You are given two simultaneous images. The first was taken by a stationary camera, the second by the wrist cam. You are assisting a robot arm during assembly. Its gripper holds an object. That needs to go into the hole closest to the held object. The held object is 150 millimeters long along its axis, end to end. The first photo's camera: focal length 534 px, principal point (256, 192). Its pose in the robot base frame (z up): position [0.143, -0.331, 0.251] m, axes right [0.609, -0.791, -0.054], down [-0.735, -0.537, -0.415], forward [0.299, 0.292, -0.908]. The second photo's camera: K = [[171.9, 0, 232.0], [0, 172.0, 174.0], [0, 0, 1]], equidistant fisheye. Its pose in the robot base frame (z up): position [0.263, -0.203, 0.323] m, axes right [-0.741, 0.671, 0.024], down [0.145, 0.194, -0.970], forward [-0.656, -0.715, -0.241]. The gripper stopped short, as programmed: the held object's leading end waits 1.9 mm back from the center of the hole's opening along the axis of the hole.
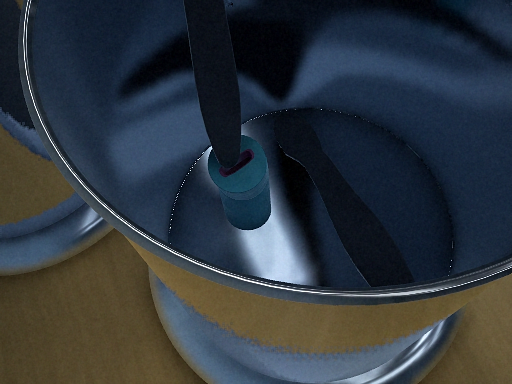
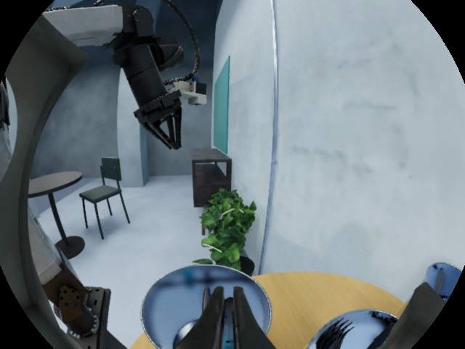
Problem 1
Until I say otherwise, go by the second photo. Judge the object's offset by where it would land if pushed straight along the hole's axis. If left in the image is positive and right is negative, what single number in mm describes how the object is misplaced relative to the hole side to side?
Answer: -2 mm
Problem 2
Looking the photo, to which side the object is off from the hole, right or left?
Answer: Right
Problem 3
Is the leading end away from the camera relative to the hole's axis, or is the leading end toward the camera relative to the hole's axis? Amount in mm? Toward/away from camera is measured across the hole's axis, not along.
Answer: 0 mm
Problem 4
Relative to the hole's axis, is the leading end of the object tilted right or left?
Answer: Right
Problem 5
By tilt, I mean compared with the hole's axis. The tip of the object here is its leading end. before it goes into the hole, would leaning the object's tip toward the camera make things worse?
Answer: no
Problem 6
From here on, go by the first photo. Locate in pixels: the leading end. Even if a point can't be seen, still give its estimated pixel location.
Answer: (230, 164)
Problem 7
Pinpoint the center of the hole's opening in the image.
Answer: (237, 163)
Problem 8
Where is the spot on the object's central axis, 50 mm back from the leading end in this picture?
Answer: (212, 46)
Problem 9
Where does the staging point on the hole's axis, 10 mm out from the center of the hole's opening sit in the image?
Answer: (234, 157)
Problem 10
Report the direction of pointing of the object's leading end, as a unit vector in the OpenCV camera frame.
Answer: [0.06, 0.58, 0.81]
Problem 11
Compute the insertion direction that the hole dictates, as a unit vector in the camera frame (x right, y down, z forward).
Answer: [0.05, 0.13, 0.99]
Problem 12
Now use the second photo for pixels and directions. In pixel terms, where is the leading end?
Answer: (232, 340)
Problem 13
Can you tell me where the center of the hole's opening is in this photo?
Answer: (230, 340)
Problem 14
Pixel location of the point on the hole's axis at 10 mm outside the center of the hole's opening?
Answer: (231, 336)
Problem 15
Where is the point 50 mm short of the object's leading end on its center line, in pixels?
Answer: (232, 332)
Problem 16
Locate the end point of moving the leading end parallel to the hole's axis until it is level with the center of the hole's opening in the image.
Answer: (232, 340)
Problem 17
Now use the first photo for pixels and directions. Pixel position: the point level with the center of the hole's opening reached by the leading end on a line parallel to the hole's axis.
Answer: (231, 165)
